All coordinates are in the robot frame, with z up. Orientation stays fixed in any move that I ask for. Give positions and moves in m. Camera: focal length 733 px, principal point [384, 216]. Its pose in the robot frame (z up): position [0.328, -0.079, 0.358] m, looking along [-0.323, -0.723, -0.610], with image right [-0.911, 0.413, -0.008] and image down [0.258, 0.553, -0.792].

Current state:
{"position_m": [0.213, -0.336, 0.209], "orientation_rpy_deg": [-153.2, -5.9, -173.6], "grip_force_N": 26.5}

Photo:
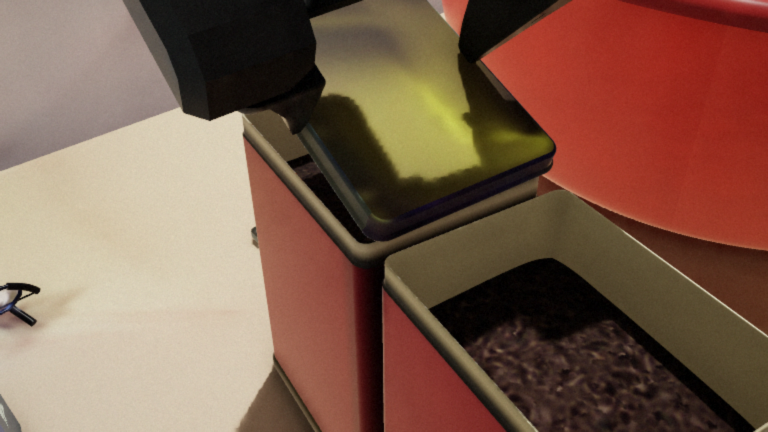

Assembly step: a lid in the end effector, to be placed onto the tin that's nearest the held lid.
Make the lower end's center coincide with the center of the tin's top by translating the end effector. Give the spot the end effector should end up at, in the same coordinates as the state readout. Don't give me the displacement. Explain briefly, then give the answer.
Now at [0.213, -0.336, 0.209]
Move by [0.004, -0.001, -0.021]
x: 0.213 + 0.004 = 0.217
y: -0.336 - 0.001 = -0.337
z: 0.209 - 0.021 = 0.188
Answer: [0.217, -0.337, 0.188]
